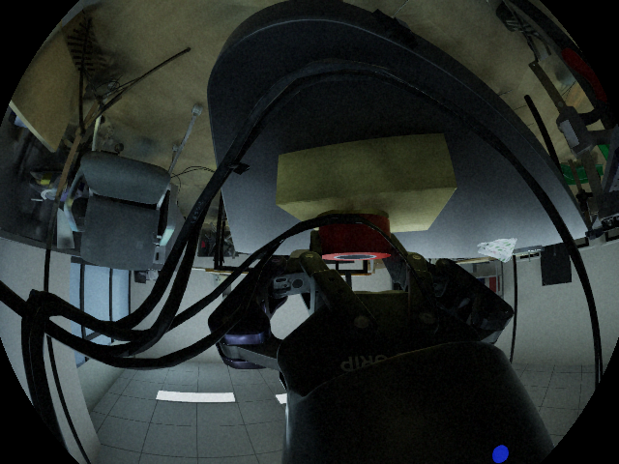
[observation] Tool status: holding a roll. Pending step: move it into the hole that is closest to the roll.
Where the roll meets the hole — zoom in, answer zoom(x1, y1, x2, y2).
zoom(300, 180, 430, 310)
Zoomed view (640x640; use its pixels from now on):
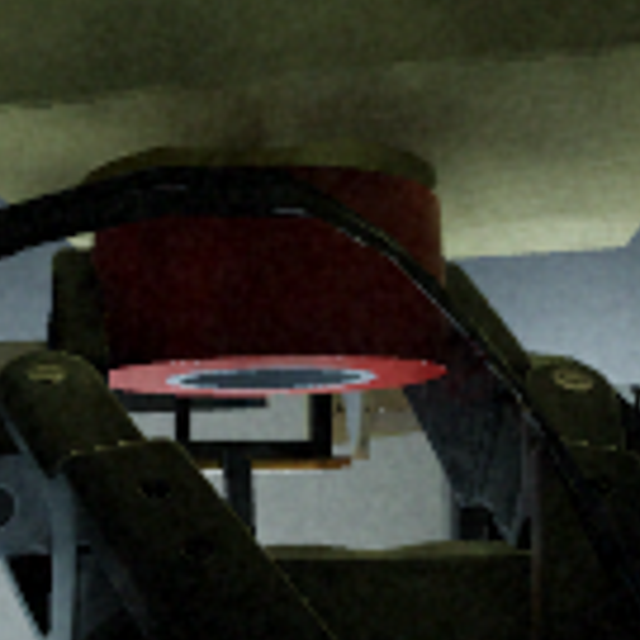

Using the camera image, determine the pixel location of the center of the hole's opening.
(257, 191)

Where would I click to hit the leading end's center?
(266, 214)

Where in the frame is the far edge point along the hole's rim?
(259, 232)

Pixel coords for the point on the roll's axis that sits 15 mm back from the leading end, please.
(269, 314)

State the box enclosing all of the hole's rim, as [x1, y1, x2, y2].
[76, 134, 437, 232]

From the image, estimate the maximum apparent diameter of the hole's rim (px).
362

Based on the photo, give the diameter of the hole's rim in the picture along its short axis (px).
97

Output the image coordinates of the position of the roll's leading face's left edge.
(94, 220)

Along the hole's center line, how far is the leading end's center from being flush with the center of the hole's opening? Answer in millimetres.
2.7 mm

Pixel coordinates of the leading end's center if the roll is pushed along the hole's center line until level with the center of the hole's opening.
(265, 196)

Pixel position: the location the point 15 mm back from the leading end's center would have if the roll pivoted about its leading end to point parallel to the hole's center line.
(269, 315)

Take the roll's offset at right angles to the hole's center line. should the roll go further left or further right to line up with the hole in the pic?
further left

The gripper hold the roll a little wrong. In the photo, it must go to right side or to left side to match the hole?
Left side

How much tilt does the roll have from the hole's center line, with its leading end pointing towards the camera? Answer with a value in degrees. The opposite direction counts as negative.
-1

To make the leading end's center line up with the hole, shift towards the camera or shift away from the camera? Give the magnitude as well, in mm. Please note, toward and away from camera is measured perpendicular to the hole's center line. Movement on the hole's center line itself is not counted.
Unclear from this view: somewhere between 8.0 mm towards and 3.0 mm away. I'd look again from closer, or from another side.
